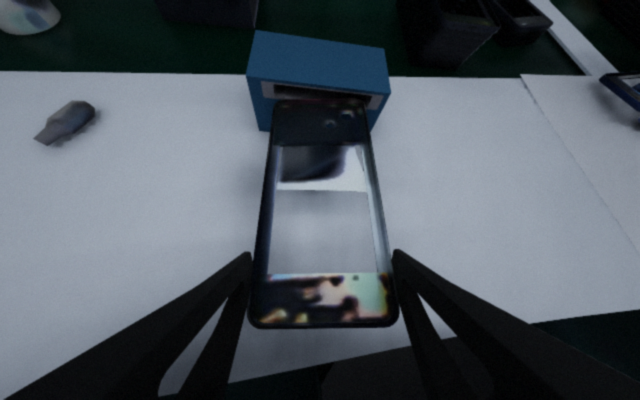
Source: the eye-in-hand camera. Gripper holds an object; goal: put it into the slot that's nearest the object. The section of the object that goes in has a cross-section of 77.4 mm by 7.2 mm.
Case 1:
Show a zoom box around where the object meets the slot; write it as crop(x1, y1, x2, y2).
crop(140, 0, 530, 390)
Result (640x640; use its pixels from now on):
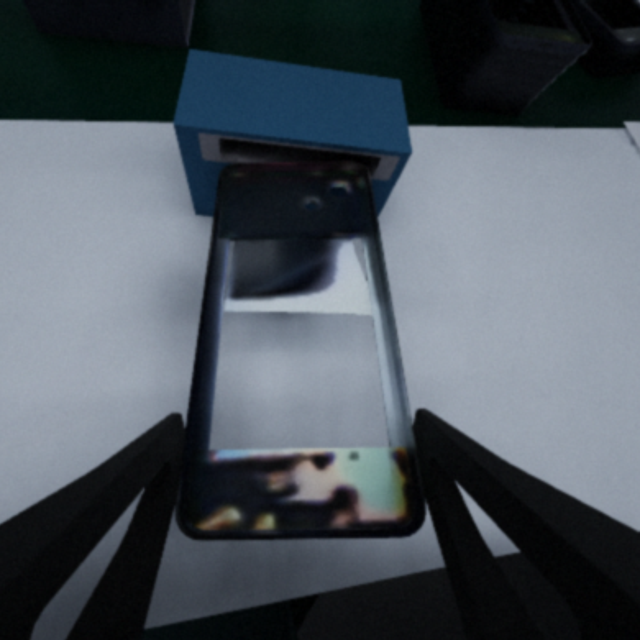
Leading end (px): (294, 167)
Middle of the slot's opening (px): (300, 158)
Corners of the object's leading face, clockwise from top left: (228, 163), (360, 160), (358, 172), (230, 174)
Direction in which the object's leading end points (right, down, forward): [-0.01, -0.90, 0.44]
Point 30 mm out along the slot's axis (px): (300, 204)
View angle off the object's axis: 37°
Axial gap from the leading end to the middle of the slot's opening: 2.2 mm
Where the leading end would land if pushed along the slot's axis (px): (294, 164)

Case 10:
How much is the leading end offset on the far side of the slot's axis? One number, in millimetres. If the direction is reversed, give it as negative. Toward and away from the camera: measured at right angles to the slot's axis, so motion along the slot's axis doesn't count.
3.8

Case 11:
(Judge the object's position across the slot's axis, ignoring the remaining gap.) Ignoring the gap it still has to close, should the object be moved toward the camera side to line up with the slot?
Yes

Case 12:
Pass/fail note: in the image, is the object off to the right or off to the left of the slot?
Off to the left

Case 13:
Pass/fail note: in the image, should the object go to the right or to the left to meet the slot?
To the right

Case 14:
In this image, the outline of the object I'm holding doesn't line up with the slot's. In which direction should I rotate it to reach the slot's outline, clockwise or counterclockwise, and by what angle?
Clockwise, 7°.

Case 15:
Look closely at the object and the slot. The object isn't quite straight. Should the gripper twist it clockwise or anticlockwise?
clockwise

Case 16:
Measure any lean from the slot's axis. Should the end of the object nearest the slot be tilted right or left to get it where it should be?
right

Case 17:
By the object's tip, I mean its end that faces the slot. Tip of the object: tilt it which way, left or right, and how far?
2° to the right

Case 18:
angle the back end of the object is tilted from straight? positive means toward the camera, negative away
+5°

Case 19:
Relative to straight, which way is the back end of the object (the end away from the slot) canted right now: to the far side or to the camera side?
Camera side
